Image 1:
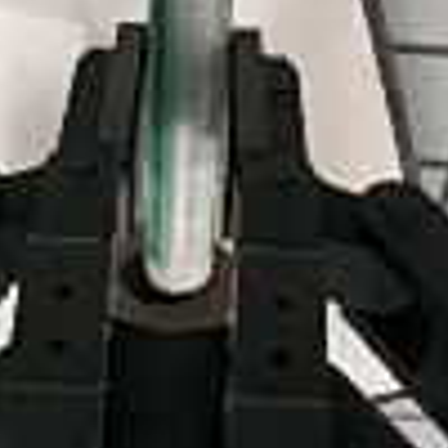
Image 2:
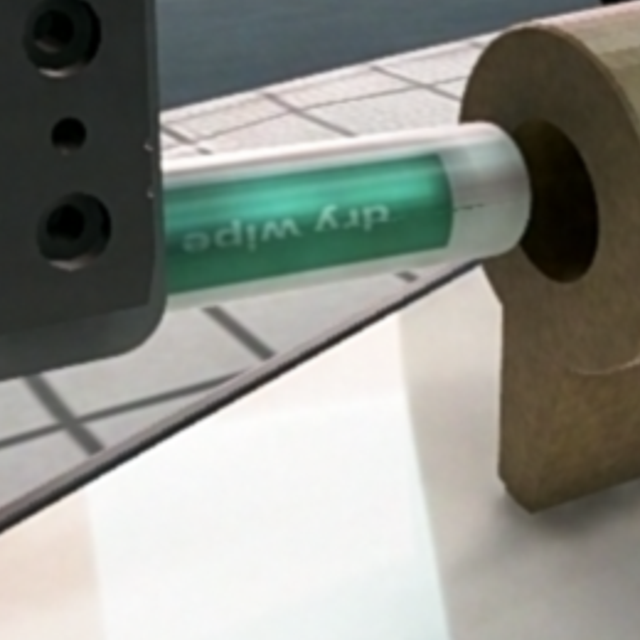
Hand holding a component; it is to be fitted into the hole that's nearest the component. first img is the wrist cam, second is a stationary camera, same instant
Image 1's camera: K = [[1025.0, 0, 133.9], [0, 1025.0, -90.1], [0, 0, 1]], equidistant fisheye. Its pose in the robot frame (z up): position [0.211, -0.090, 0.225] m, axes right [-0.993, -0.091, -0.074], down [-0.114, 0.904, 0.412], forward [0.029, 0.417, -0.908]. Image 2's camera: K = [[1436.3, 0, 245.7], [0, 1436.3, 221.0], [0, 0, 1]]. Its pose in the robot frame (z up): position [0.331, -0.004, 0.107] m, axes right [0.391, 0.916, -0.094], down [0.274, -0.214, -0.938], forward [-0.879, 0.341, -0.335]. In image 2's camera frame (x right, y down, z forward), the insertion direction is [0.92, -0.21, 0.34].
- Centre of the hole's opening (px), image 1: (160, 277)
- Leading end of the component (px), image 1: (177, 269)
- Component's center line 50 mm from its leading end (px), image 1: (185, 108)
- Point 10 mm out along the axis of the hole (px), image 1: (165, 246)
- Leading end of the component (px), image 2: (494, 187)
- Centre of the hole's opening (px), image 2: (548, 201)
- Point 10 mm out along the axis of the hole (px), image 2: (471, 220)
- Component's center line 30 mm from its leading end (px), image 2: (259, 223)
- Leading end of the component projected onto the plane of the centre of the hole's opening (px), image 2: (530, 178)
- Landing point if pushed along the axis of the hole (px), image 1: (175, 283)
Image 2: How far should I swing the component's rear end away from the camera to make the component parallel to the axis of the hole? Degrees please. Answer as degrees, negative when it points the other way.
+7
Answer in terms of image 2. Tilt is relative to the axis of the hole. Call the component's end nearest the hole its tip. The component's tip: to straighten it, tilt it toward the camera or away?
Toward, by 7°.
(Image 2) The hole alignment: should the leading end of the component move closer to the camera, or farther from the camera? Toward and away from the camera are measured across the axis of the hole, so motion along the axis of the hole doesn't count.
Closer
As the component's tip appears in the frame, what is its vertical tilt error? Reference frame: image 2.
Tip tilted down
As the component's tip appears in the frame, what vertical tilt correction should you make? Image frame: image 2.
Tip tilted up
